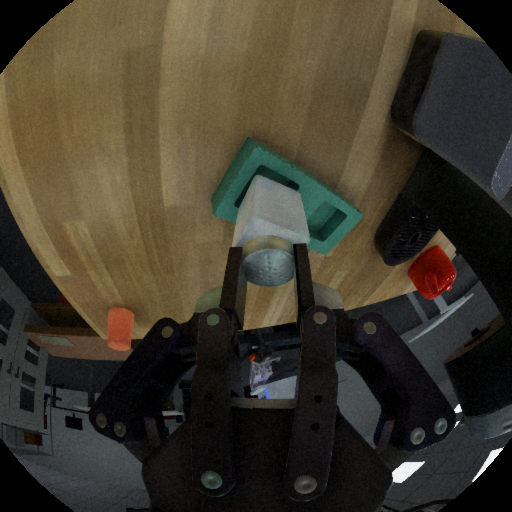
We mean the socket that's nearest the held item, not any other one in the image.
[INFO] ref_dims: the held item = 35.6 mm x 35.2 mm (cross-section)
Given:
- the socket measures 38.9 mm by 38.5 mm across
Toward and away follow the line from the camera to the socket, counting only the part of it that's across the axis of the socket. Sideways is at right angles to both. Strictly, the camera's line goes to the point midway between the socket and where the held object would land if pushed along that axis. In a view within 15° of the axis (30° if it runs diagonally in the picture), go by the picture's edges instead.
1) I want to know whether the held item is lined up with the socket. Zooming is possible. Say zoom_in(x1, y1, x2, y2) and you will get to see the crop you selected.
zoom_in(180, 130, 370, 320)
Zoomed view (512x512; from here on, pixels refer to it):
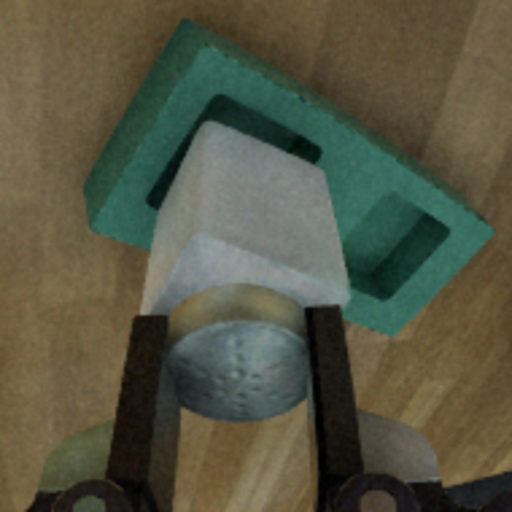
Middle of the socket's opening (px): (235, 175)
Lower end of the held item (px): (238, 192)
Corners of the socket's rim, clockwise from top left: (216, 89), (326, 150), (250, 246), (141, 204)
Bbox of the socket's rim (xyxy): [141, 89, 326, 246]
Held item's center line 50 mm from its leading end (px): (239, 321)
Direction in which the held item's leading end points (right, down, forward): [0.04, -0.73, 0.68]
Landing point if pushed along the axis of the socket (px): (232, 181)
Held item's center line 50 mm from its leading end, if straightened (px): (302, 320)
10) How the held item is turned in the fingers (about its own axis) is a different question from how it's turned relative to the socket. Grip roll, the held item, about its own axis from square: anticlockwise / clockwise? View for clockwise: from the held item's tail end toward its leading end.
Clockwise
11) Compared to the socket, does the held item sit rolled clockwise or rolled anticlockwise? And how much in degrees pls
Anticlockwise, 9 deg
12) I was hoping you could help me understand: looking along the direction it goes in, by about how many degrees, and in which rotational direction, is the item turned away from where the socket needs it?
9° counterclockwise
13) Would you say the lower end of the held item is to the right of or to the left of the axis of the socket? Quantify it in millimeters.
Left, 2 mm
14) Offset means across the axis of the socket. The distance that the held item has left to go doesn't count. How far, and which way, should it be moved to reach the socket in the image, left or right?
2 mm right
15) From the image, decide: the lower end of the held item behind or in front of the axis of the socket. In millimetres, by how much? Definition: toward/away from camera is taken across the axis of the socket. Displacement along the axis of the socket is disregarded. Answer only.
Behind, 1 mm
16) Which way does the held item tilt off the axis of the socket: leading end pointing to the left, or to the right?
Right
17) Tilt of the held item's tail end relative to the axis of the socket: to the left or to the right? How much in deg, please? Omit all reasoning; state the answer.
Left, 14 deg
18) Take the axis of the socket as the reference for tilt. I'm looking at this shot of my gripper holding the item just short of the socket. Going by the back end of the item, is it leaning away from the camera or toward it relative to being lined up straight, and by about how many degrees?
Toward the camera, 8°
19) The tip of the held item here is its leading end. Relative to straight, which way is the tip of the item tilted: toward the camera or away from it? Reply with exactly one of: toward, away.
away
